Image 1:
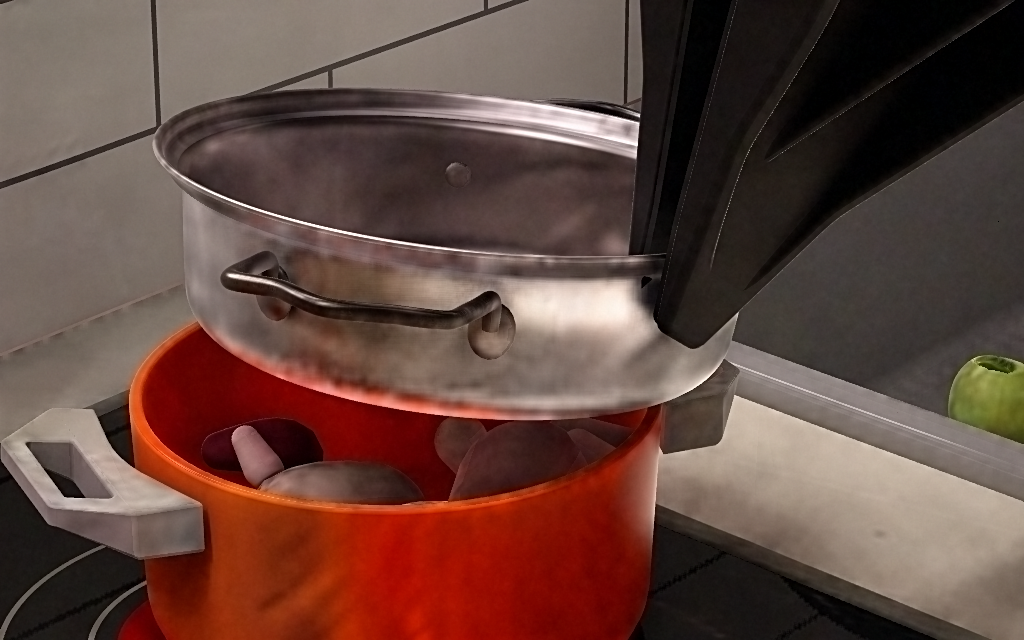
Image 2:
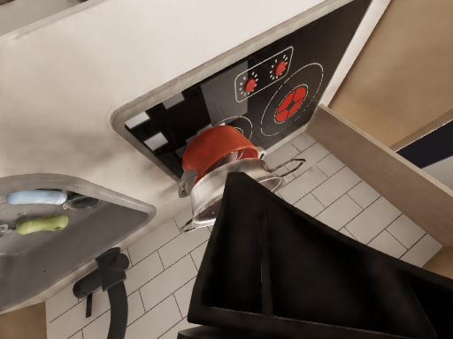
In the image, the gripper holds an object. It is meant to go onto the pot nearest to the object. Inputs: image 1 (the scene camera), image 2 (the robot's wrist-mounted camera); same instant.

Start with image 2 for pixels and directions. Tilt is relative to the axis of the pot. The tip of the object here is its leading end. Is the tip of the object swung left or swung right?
It's swung right.
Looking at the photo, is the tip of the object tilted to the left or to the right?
To the right.
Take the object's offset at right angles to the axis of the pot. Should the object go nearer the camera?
No
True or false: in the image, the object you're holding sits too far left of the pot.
True
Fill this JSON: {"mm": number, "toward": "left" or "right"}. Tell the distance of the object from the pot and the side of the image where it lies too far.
{"mm": 4.2, "toward": "left"}
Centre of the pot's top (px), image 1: (396, 386)
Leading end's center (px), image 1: (453, 342)
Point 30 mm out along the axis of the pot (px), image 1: (394, 208)
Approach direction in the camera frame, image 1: [0.00, 0.91, 0.41]
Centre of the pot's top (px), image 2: (229, 174)
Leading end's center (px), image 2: (228, 180)
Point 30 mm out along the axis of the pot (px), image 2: (245, 196)
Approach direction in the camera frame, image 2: [-0.54, -0.73, 0.42]
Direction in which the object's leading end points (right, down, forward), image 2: [-0.40, -0.81, 0.43]
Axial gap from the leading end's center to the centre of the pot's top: 7.9 mm
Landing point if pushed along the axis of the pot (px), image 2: (224, 174)
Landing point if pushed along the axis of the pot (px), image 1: (453, 388)
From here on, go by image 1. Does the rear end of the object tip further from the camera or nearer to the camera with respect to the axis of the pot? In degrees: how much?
7 degrees further
